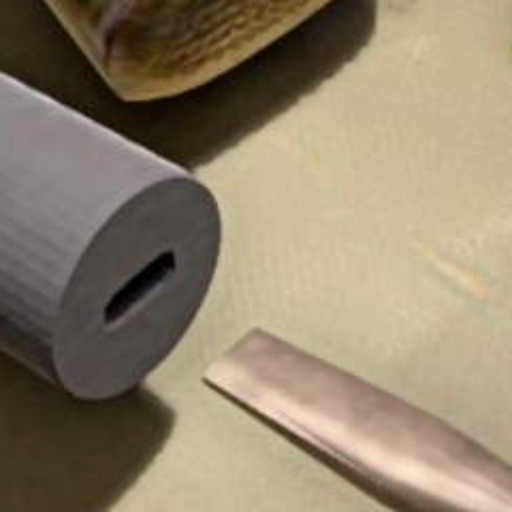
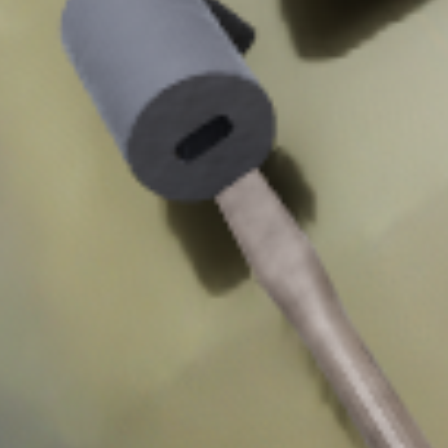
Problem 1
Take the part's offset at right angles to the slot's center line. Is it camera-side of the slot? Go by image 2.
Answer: No.

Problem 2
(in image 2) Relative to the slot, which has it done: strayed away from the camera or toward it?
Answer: away
